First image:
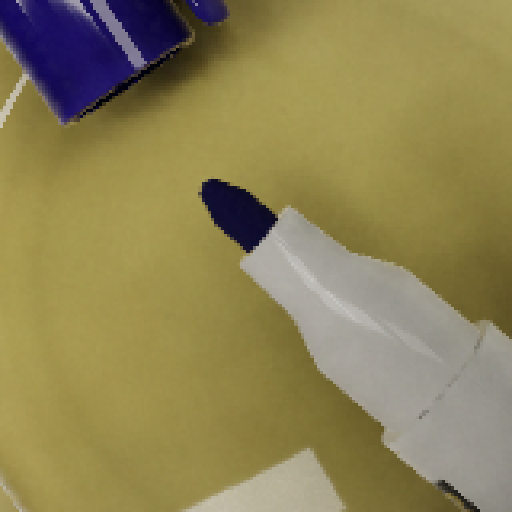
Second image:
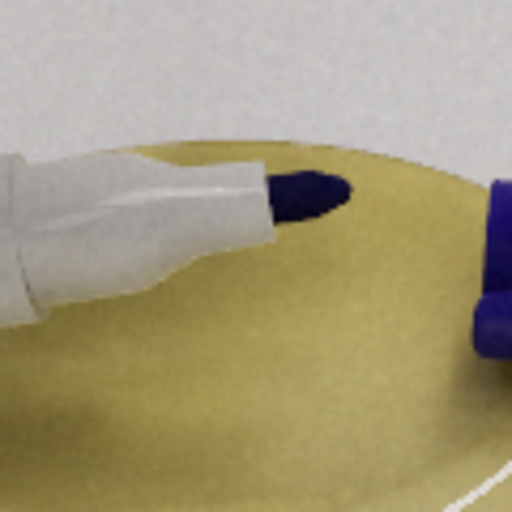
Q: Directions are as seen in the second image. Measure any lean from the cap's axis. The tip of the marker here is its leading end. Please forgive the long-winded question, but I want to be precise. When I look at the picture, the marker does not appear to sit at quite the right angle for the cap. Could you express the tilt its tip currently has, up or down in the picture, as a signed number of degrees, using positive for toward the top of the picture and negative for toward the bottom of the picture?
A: +12°
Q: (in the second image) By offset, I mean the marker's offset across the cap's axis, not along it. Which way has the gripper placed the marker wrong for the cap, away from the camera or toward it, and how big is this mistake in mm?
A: Toward the camera, 7 mm.
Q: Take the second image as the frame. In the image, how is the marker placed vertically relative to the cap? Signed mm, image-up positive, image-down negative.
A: +6 mm
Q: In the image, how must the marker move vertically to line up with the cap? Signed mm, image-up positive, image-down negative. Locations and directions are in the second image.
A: -6 mm
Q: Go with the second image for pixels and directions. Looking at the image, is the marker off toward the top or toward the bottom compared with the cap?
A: It's off toward the top of the image.
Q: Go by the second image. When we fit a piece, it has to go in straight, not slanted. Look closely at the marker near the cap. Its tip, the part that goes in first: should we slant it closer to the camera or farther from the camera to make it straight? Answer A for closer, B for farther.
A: A
